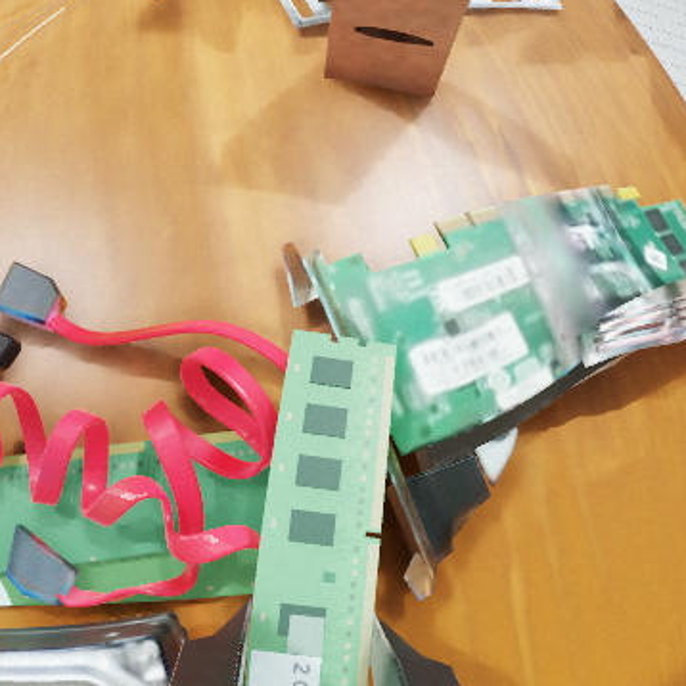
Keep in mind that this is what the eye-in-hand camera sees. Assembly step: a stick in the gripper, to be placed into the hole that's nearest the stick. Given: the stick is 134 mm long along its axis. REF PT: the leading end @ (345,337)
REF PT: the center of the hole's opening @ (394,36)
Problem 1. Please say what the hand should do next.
Swing the stick's tail end 12° farther from the camera, pivoting on its leading end. Then push it straight in.
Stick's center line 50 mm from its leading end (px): (321,509)
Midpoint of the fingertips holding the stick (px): (310,610)
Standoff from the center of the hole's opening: 135.6 mm
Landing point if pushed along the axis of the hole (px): (396,36)
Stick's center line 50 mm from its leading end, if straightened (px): (321,512)
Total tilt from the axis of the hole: 12°
